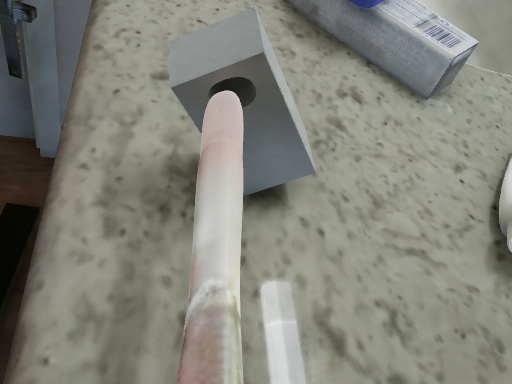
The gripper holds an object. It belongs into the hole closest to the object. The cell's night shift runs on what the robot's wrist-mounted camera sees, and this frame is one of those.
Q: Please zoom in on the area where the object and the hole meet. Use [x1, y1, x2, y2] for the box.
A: [150, 20, 320, 190]
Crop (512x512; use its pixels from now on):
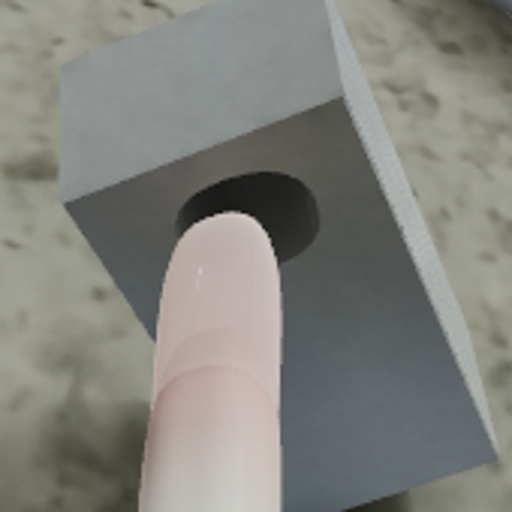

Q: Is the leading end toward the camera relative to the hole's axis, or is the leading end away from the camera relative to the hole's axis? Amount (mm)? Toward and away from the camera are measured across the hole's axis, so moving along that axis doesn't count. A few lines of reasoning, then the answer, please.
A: Leading end at (224, 231), hole at (248, 224)
Gap along the axis ≈ 0.7 mm
Pushed straight in, it lands at (224, 227)
Its miss has a component of 0.1 px away from the camera
Scale that way ≈ 7.66 px/mm
Offset = 0.1 / 7.66 = 0.0 mm
Final answer: 0.0 mm

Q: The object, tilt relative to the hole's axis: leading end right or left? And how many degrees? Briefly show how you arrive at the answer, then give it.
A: Leading end at (224, 231)
30 mm back along its center line: (213, 429)
If it were straight, that would be at (247, 446)
The difference has a component of 31.0 px left
At about 11.21 px/mm, that's 31.0 / 11.21 = 2.8 mm
Its rear end leans asin(2.8 / 30) = 5° that way, so its leading end points right
Final answer: Right, 5 degrees

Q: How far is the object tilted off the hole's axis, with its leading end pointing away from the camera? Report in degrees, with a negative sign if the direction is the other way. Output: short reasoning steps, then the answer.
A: Leading end at (224, 231)
30 mm back along its center line: (213, 429)
If it were straight, that would be at (247, 446)
The difference has a component of 18.8 px toward the camera
At about 7.61 px/mm, that's 18.8 / 7.61 = 2.5 mm
Its rear end leans asin(2.5 / 30) = 5° that way, so its leading end points away from the camera
Final answer: 5

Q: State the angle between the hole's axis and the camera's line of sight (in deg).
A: 39 degrees

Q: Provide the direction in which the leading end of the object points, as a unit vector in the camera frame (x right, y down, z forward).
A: [-0.01, -0.72, 0.69]
